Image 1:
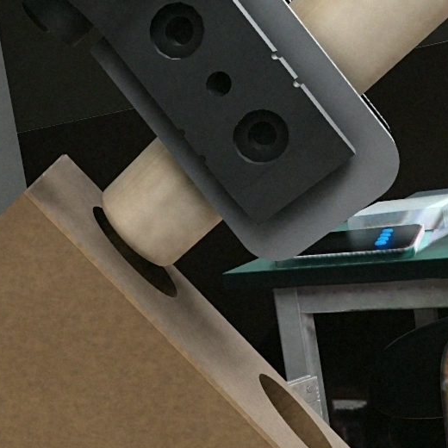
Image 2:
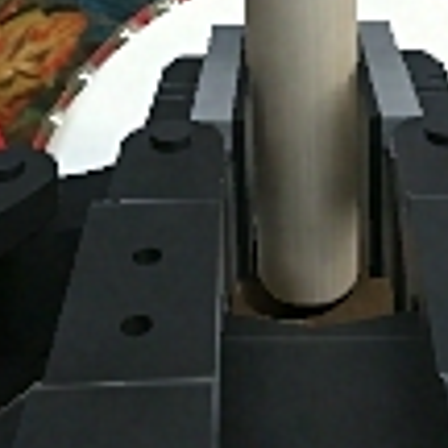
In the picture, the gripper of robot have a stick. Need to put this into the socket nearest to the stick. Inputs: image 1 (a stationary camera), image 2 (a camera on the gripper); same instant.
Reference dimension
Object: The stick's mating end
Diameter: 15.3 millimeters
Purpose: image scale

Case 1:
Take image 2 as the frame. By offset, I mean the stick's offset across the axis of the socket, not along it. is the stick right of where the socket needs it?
yes
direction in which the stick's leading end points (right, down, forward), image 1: [-0.66, 0.63, 0.40]
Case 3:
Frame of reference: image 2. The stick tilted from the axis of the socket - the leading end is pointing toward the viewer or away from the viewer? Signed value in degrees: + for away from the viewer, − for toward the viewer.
0.9
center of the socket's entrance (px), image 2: [297, 277]
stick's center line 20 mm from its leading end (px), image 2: [305, 162]
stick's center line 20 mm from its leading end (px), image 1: [231, 138]
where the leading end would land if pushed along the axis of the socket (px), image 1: [123, 241]
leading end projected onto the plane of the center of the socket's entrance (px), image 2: [309, 286]
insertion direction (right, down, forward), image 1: [-0.70, 0.65, 0.31]
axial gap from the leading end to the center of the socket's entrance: 2.0 mm
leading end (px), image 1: [132, 232]
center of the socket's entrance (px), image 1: [135, 251]
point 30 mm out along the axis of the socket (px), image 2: [272, 107]
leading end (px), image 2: [308, 275]
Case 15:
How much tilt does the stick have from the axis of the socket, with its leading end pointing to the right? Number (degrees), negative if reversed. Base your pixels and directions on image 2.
-5.5
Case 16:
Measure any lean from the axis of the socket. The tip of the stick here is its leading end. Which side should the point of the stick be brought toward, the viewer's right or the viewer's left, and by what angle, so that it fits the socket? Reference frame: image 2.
The viewer's right, 5.5°
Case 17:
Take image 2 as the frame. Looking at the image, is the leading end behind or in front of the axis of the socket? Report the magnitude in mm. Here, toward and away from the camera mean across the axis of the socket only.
in front, 2.5 mm
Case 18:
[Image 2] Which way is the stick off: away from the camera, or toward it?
toward
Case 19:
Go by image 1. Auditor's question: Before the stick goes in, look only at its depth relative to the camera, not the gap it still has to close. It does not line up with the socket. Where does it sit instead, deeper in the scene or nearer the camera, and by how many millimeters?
Nearer the camera, 1.8 mm
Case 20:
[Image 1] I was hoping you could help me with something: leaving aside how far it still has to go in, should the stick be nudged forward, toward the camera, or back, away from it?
back
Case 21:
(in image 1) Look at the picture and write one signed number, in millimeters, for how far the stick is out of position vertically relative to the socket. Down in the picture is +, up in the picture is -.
-2.3 mm
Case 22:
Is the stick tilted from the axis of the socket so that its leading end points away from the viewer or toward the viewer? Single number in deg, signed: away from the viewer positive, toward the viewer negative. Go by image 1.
5.6
